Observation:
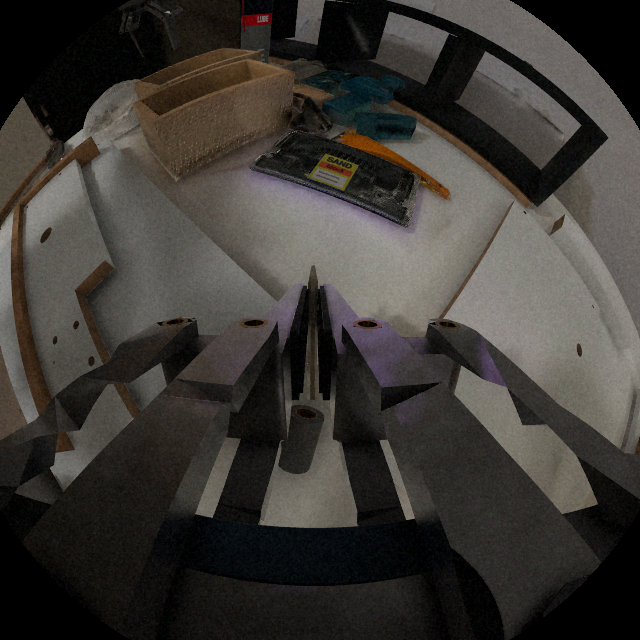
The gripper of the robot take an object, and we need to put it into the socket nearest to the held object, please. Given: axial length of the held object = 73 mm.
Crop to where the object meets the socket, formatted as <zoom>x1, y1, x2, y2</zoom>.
<zoom>260, 360, 360, 460</zoom>
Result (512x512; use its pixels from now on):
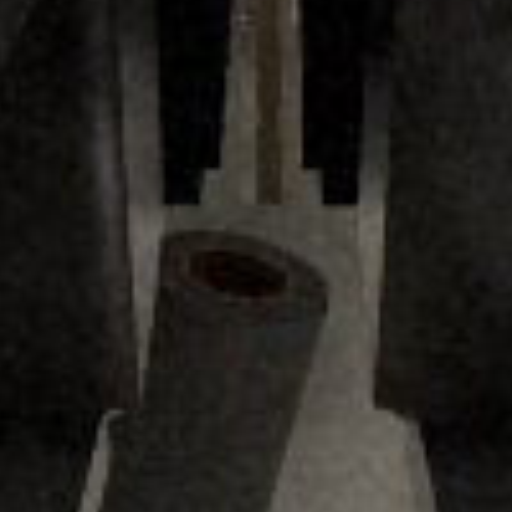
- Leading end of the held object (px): x=268, y=195
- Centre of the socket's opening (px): x=237, y=273
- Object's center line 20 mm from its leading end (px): x=269, y=23
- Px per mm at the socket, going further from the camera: 3.8
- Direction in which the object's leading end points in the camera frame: [-0.01, 0.99, 0.11]
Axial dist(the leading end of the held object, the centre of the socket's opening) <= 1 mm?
No
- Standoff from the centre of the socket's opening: 10.7 mm
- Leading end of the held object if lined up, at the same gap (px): x=258, y=190
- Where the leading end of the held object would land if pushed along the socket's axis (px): x=247, y=278
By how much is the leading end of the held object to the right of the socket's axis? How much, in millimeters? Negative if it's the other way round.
1.2
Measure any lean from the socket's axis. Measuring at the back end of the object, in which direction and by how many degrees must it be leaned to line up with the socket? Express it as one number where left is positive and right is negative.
-12.9°
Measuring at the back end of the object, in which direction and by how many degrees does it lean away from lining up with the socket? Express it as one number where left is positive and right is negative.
+12.9°
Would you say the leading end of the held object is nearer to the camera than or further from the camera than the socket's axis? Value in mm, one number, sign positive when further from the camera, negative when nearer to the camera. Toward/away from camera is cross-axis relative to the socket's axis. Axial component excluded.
-0.7
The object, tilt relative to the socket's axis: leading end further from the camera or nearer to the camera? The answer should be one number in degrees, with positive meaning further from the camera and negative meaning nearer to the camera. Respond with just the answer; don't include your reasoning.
2.1
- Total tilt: 13.0°
